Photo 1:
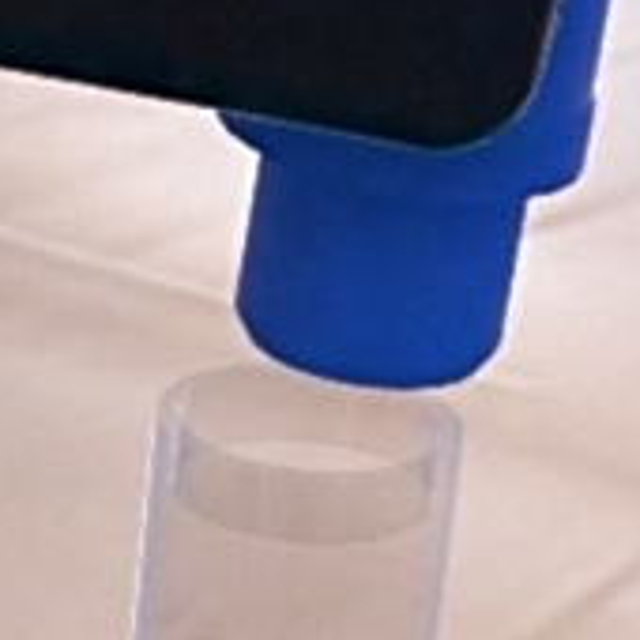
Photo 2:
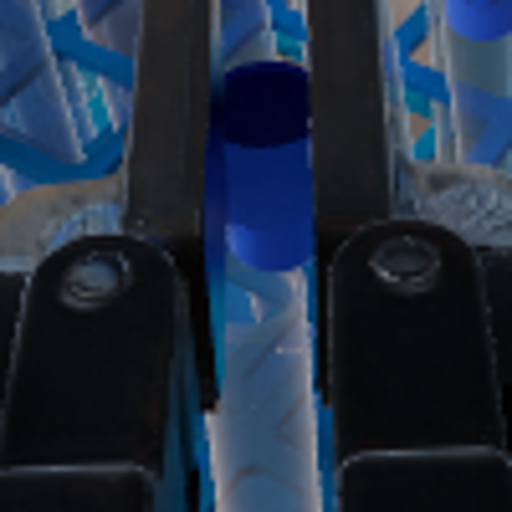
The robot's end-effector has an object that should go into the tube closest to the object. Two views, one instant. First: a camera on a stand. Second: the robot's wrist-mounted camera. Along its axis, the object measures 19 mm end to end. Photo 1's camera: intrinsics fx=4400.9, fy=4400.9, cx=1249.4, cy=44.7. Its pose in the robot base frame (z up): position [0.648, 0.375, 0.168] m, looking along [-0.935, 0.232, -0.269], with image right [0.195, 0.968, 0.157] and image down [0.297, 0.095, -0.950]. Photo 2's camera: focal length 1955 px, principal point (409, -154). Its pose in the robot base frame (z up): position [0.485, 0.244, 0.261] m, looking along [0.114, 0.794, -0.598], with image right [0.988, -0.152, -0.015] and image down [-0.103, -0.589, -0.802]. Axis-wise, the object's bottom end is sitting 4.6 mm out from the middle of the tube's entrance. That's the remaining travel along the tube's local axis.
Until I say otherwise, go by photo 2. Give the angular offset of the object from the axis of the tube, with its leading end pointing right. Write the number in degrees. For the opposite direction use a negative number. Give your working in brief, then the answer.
Leading end at (277, 242)
10 mm back along its center line: (271, 169)
If it were straight, that would be at (271, 174)
The difference has a component of 0.1 px right
At about 10.02 px/mm, that's 0.1 / 10.02 = 0.0 mm
Its top leans asin(0.0 / 10) = 0° that way
So: 0

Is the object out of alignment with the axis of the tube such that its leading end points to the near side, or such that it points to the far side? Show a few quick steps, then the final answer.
If it were straight, the object would be seen about 42° from end-on
It's seen about 46° from end-on
Its top leans 46 - 42 = 4° to the far side, so its leading end points to the near side
So: Near side

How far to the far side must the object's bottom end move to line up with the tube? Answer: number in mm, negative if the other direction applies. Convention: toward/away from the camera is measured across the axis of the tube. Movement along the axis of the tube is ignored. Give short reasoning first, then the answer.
Photo 2: leading end at (277, 242), tube at (248, 287)
Photo 1: leading end at (364, 344), tube at (311, 420)
Let g be the gap along the axis, d the offset away from photo 2's camera, and s the offset to the right in photo 2
s ≈ 3.4 mm
In photo 2 it looks 4.2 mm out along the axis: 0.65 g + 0.76 d - 0.01 s = 4.2
In photo 1 it looks 3.0 mm out along the axis: 0.93 g - 0.37 s = 3.0
Solving: g = 4.6 mm, d = 1.7 mm
So: -1.7
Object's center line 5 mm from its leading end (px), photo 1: (386, 219)
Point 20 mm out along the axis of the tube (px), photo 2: (235, 150)
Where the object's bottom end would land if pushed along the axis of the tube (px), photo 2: (279, 272)
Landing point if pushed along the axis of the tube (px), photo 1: (351, 458)
